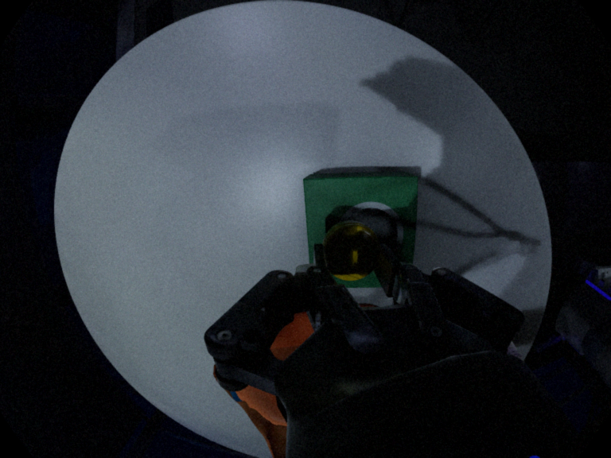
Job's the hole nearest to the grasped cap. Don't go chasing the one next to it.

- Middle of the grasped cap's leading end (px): (349, 247)
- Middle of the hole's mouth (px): (370, 235)
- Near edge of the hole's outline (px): (367, 208)
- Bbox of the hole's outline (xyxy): [342, 207, 397, 260]
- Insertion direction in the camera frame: [0.17, -0.32, 0.93]
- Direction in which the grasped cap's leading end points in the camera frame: [0.03, -0.23, 0.97]
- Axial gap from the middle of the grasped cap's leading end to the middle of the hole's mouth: 8 mm
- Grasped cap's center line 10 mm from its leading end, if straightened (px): (349, 253)
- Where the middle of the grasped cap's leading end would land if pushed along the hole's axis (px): (349, 243)
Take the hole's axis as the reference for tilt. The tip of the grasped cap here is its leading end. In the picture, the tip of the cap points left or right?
left
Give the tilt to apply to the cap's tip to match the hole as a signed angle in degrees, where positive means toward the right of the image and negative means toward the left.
+9°
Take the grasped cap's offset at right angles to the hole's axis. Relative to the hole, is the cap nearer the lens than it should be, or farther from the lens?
Farther
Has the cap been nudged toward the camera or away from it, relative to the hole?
Away from it
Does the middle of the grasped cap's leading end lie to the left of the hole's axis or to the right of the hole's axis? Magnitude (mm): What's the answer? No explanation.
16 mm left
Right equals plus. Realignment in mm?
16 mm
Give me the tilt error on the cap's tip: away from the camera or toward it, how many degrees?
Away from the camera, 4°
